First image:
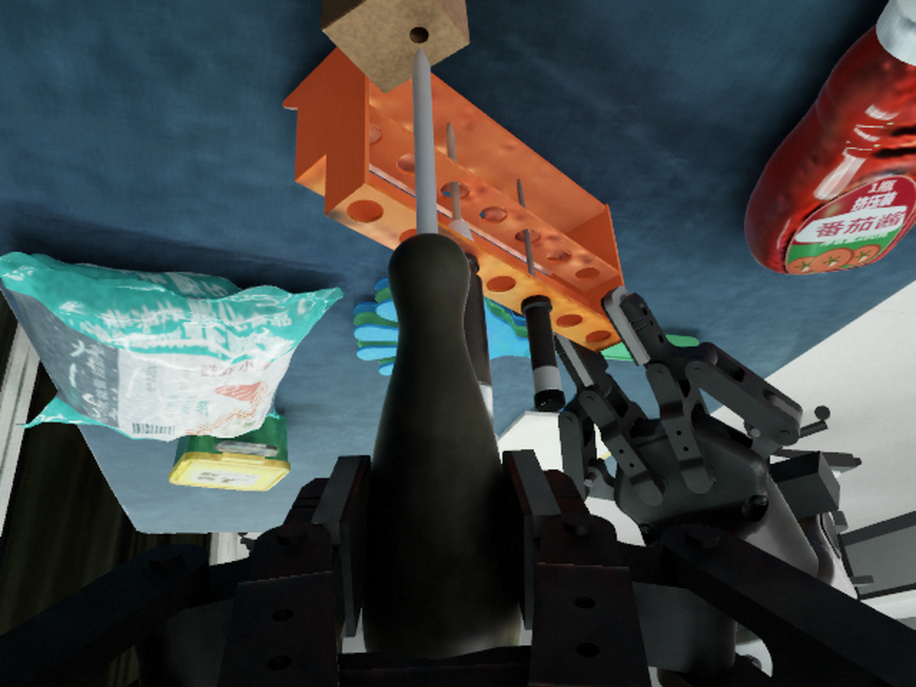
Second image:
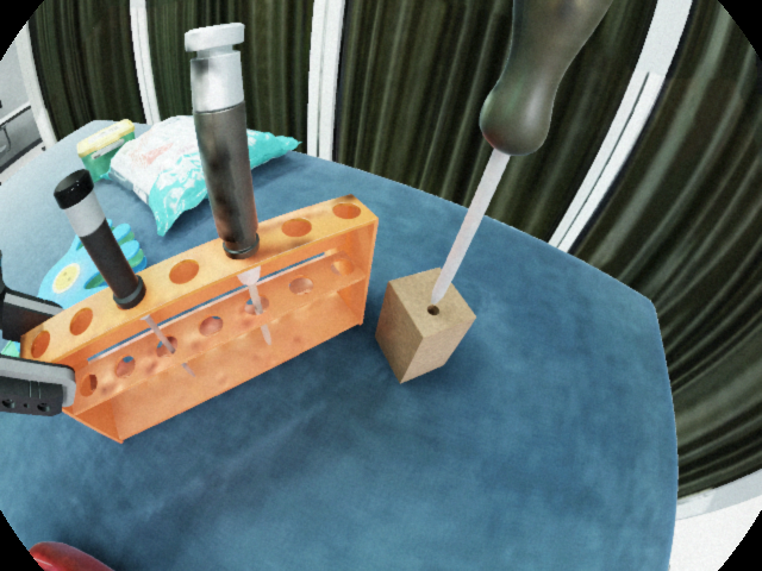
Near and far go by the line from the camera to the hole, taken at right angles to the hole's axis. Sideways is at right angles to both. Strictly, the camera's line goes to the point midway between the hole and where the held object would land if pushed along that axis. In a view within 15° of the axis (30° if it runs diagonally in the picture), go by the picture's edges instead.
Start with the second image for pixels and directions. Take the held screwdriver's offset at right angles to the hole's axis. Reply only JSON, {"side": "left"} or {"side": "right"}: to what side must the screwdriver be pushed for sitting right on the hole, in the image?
{"side": "right"}
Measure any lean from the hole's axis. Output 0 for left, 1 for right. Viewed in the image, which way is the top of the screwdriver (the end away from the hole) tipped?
1
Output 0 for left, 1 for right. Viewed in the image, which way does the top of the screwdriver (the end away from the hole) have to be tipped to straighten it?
0
